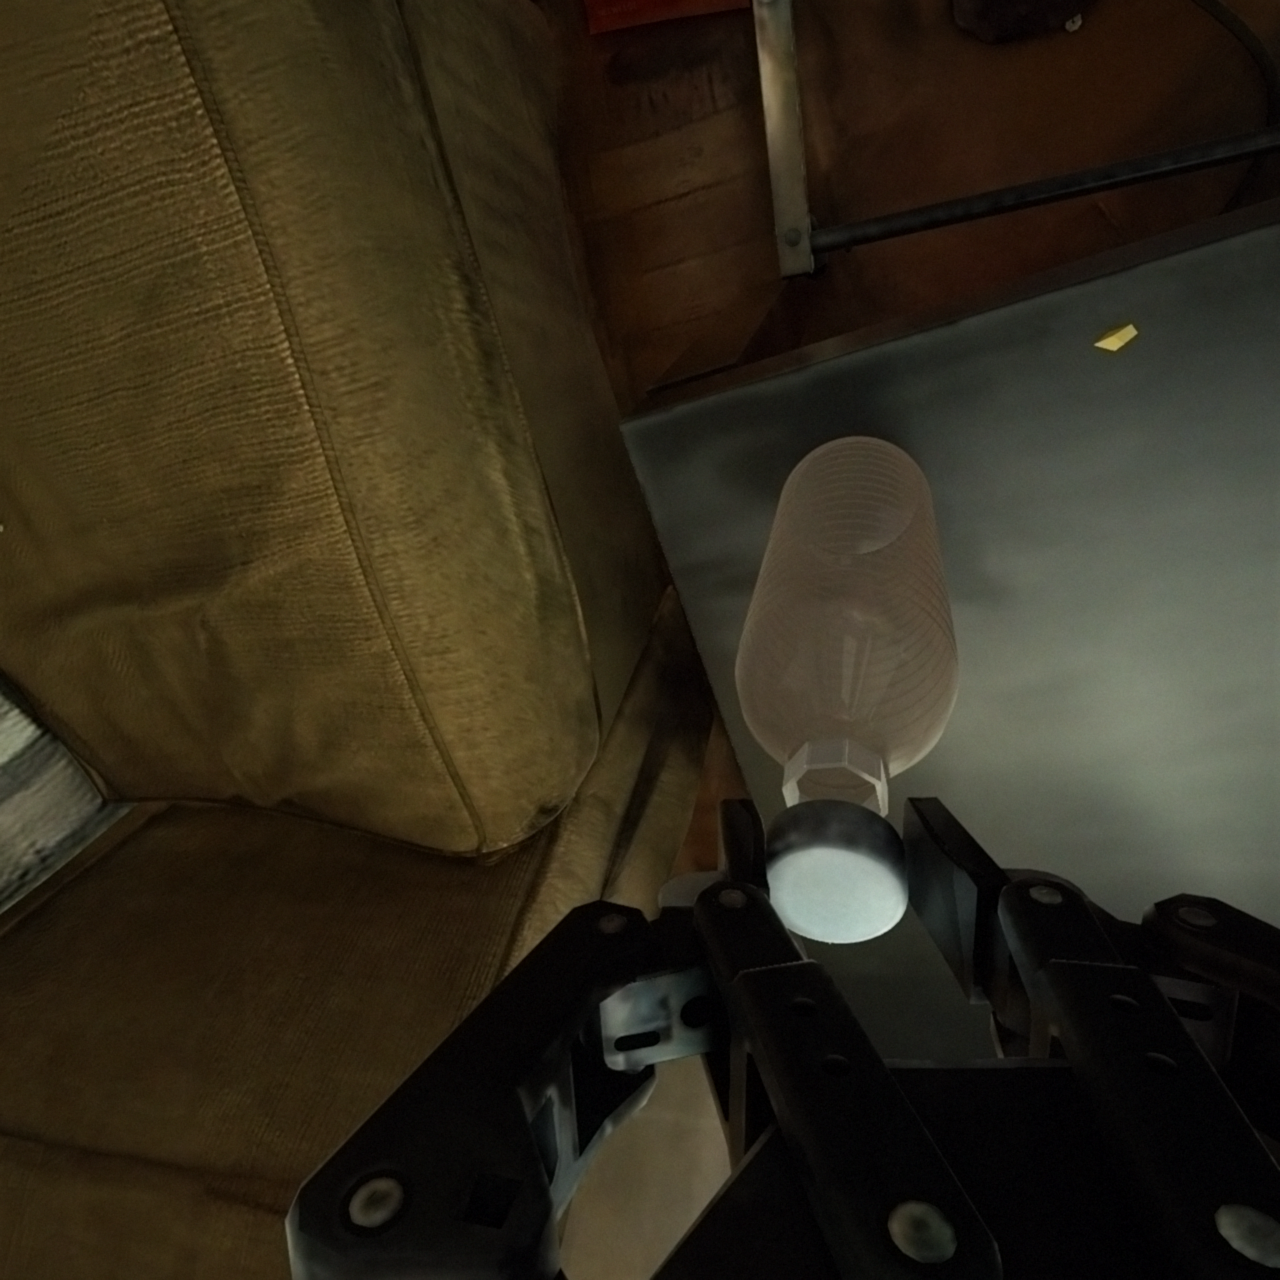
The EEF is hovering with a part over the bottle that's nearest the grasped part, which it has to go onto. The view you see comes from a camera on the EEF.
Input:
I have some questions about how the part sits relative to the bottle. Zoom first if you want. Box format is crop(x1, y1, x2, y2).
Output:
crop(700, 700, 950, 950)
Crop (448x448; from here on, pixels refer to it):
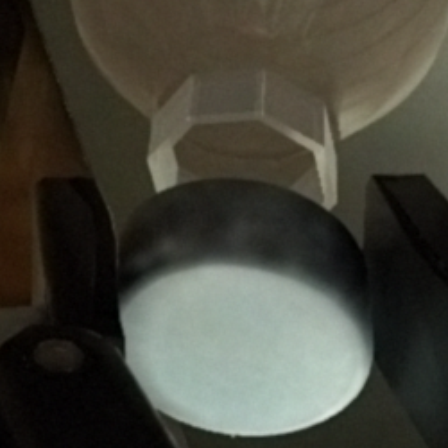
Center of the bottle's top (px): [240, 181]
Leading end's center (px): [236, 269]
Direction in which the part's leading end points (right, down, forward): [0.23, -0.51, 0.83]
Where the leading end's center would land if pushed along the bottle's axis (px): [240, 170]
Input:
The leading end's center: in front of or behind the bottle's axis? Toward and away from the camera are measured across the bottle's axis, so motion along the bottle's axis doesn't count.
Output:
In front
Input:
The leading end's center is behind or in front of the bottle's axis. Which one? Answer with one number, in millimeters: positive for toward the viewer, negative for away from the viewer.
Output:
2
